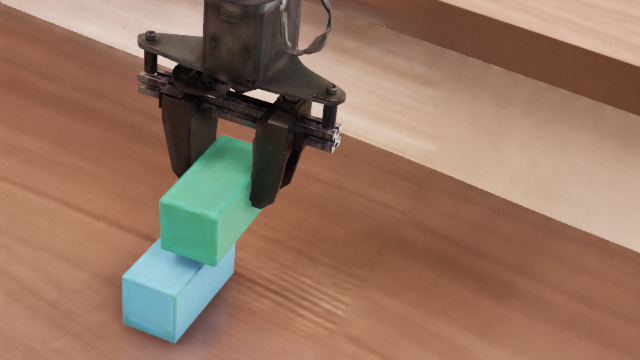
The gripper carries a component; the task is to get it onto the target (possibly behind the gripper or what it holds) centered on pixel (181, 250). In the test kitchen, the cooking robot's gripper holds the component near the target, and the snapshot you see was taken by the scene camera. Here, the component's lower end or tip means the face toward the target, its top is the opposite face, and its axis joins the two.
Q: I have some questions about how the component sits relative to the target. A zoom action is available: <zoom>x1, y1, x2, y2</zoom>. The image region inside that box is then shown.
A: <zoom>110, 50, 420, 360</zoom>
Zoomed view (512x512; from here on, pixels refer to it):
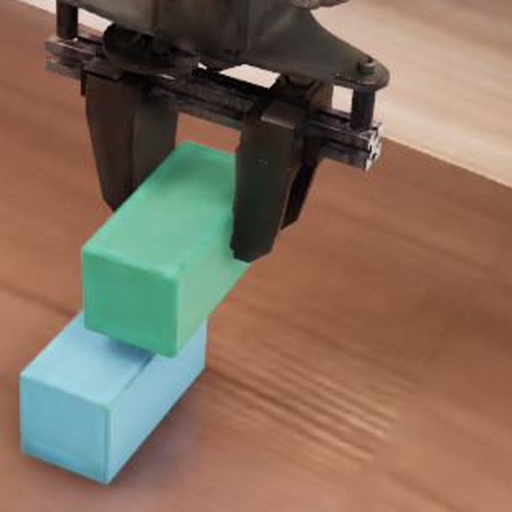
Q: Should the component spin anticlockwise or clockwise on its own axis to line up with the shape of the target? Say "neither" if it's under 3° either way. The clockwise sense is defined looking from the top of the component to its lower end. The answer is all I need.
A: neither
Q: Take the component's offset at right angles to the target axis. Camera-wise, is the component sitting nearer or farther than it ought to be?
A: farther
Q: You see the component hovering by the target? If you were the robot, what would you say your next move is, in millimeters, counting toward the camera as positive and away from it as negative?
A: +12 mm
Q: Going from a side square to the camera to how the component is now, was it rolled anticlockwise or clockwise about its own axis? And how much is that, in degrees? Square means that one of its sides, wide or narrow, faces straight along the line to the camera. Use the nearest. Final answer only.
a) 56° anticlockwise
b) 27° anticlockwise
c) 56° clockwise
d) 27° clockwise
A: d
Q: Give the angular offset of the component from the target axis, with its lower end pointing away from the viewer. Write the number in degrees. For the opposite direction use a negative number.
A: 2
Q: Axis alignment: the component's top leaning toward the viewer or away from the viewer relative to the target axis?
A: toward
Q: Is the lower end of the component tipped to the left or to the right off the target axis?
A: right
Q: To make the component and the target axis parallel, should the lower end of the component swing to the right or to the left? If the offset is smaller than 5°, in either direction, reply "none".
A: none
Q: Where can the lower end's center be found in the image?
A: (178, 285)
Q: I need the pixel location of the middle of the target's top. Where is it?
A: (117, 331)
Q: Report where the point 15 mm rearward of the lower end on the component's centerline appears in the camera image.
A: (179, 243)
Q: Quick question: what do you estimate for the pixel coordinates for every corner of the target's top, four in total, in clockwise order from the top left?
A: (124, 262), (211, 292), (109, 408), (16, 374)
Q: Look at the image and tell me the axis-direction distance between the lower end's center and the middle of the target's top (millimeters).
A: 9
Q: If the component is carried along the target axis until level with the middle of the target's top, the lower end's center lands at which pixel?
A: (177, 308)
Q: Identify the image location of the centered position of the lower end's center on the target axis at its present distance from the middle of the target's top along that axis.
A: (118, 307)
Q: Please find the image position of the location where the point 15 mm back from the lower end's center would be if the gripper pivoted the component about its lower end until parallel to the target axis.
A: (180, 242)
